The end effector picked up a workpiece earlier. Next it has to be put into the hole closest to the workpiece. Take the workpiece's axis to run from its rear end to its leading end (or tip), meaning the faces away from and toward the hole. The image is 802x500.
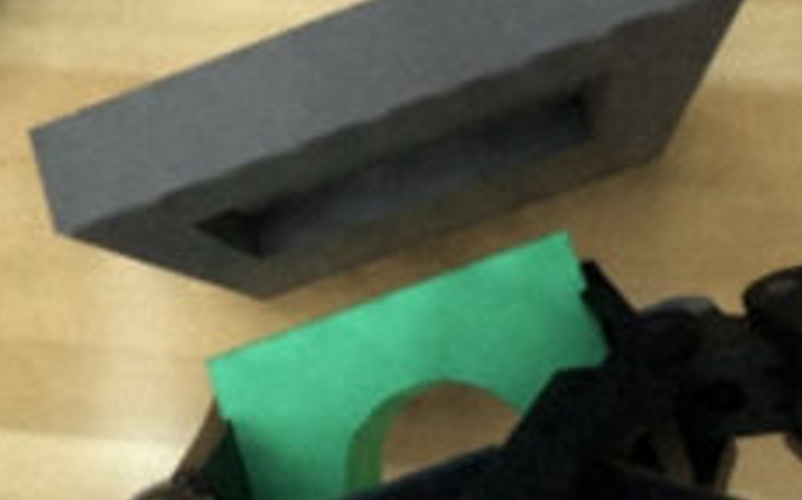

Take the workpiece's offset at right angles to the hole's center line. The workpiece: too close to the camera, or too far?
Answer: Too far
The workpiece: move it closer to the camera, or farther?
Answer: Closer
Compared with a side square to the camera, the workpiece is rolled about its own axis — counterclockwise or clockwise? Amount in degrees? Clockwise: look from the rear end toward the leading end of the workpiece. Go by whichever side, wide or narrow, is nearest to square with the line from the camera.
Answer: 8 degrees counterclockwise
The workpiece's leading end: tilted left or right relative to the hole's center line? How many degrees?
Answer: 0 degrees
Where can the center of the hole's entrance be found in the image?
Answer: [413, 177]
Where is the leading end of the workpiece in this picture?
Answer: [396, 303]
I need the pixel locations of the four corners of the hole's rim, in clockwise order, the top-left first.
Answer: [187, 225], [613, 68], [596, 139], [261, 260]
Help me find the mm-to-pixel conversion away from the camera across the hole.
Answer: 1.4
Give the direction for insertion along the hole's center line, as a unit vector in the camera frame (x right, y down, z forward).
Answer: [-0.32, -0.93, 0.17]
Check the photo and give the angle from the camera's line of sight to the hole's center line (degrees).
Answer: 74
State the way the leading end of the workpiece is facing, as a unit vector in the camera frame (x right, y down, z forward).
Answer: [-0.33, -0.93, 0.15]
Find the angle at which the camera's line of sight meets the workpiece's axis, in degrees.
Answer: 82
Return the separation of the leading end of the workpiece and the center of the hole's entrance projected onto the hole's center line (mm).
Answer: 20
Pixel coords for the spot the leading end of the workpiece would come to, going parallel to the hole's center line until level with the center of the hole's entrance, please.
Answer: [367, 214]
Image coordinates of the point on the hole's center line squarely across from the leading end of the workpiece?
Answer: [446, 274]
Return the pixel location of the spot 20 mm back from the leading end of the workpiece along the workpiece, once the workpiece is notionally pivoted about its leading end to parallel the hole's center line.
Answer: [427, 394]
